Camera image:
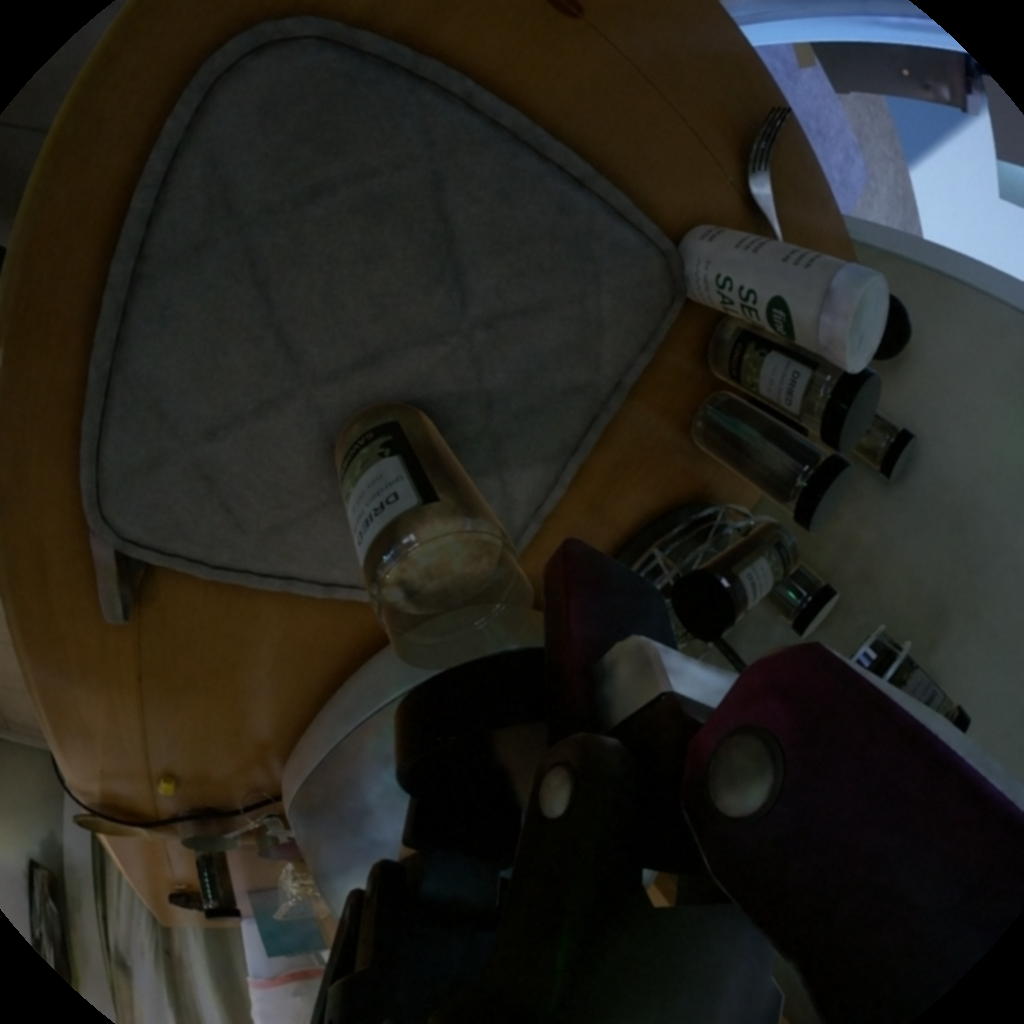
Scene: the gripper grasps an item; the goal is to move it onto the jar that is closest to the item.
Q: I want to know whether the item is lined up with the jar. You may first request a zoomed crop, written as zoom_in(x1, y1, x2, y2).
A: zoom_in(160, 340, 700, 880)
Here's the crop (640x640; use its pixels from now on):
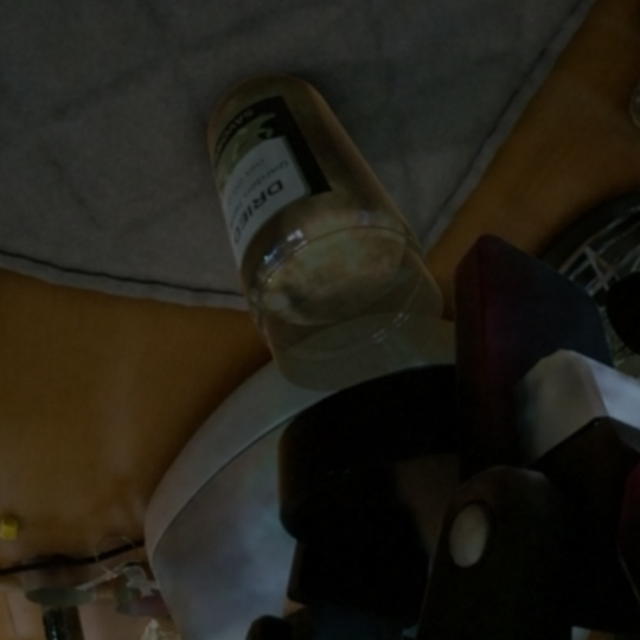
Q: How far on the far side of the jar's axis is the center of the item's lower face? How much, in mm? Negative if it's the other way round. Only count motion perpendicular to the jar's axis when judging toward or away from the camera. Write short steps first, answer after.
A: Leading end at (426, 448), jar at (362, 336)
Gap along the axis ≈ 31.2 mm
Pushed straight on, it lands at (350, 304)
Its miss has a component of 33.3 px to the near side
Scale that way ≈ 3.23 px/mm
Offset = 33.3 / 3.23 = 10.3 mm
Answer: -10.3
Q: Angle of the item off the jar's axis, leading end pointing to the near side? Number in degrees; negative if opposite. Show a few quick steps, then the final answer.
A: If it were straight, the item would be seen about 68° from end-on
It's seen about 64° from end-on
Its back end leans 68 - 64 = 4° to the near side, so its leading end points to the far side
Answer: -4
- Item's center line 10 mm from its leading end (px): (438, 509)
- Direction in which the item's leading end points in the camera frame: [-0.15, -0.60, 0.79]
